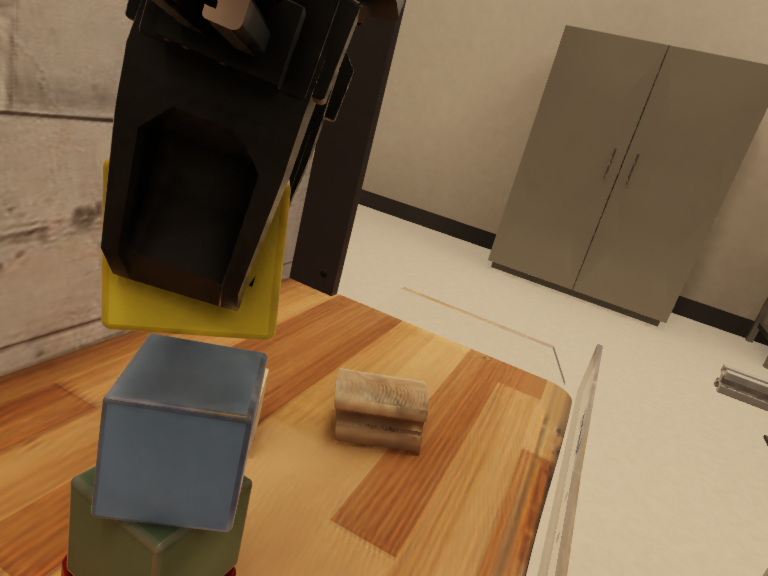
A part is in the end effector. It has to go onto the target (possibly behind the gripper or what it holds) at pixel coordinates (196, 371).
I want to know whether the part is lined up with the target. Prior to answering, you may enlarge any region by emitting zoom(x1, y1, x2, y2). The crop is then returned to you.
zoom(0, 130, 360, 490)
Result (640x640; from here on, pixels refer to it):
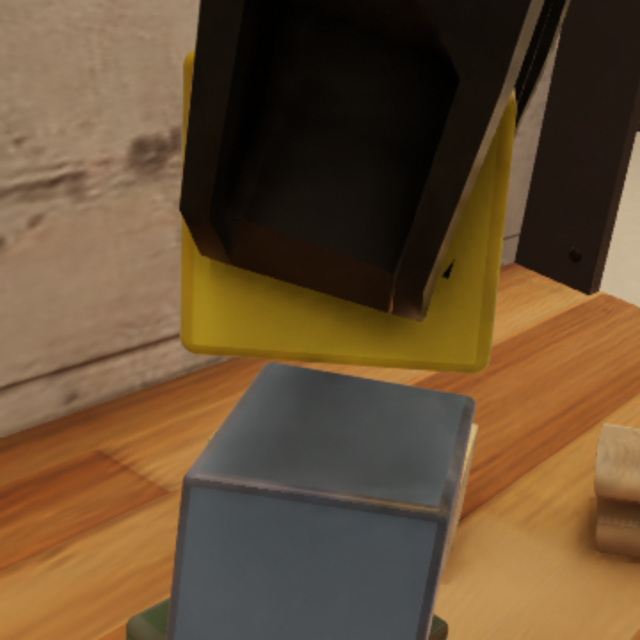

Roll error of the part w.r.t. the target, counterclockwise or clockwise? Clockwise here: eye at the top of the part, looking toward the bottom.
counterclockwise

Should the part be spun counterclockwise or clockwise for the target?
Clockwise

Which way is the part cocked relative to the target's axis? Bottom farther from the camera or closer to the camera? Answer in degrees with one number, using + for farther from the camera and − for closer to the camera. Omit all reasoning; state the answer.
-4.8

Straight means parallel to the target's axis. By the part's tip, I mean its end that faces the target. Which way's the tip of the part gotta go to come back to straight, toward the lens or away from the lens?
Away

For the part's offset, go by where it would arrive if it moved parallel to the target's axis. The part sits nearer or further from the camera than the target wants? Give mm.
Nearer, 6 mm.

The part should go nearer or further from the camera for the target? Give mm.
Further, 6 mm.

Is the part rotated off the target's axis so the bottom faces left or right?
right

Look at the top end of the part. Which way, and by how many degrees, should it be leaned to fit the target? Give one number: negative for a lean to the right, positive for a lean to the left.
-4.1°

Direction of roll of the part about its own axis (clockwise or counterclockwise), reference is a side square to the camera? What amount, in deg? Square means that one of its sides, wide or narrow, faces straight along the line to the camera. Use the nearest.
clockwise, 6.4°

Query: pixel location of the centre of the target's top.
[349, 428]

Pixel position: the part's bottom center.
[357, 319]

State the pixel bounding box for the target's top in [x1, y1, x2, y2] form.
[179, 356, 478, 515]

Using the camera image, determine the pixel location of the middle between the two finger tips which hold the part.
[359, 242]

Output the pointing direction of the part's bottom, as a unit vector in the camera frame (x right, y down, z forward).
[-0.15, 0.95, 0.28]

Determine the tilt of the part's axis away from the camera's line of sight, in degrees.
69.6°

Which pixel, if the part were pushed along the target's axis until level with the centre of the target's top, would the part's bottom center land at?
[338, 454]
